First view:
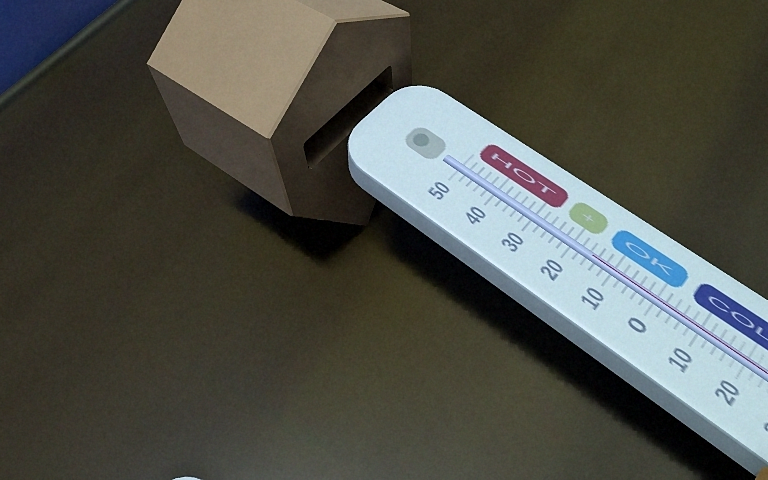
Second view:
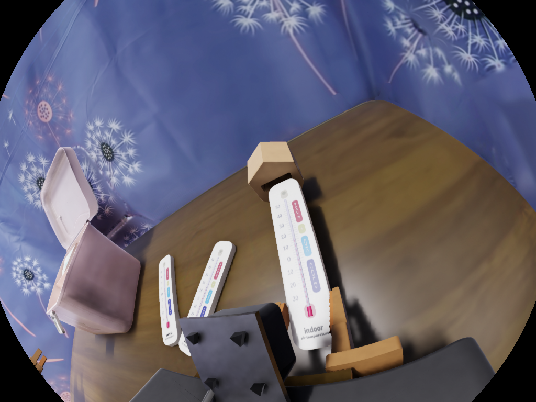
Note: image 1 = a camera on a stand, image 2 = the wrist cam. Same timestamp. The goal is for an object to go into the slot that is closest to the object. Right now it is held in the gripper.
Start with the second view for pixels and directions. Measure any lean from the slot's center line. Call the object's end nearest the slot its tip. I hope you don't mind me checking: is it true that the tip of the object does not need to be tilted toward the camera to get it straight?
Yes
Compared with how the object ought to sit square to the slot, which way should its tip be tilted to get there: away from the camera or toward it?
Away from the camera
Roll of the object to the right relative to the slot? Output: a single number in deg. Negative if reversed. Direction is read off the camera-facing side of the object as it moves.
0
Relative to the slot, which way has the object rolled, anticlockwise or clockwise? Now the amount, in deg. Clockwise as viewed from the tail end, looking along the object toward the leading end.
0 degrees
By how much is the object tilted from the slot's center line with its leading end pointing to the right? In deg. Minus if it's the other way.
0
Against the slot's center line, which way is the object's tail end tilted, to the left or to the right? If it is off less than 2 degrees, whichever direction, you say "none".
none
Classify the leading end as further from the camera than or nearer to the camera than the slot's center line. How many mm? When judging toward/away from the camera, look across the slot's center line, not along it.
further, 2 mm
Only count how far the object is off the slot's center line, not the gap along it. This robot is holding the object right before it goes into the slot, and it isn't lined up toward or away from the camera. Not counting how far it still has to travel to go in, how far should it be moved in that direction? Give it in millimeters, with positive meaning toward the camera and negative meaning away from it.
+2 mm
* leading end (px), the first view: (373, 119)
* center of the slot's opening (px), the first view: (350, 116)
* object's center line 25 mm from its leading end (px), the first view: (454, 174)
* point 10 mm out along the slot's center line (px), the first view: (383, 135)
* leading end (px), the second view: (282, 184)
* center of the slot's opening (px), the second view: (276, 182)
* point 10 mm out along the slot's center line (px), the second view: (278, 189)
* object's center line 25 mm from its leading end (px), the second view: (287, 204)
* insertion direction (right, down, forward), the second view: [-0.10, -0.69, 0.72]
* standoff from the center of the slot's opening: 3 mm
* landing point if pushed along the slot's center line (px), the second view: (282, 182)
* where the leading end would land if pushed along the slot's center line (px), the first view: (364, 114)
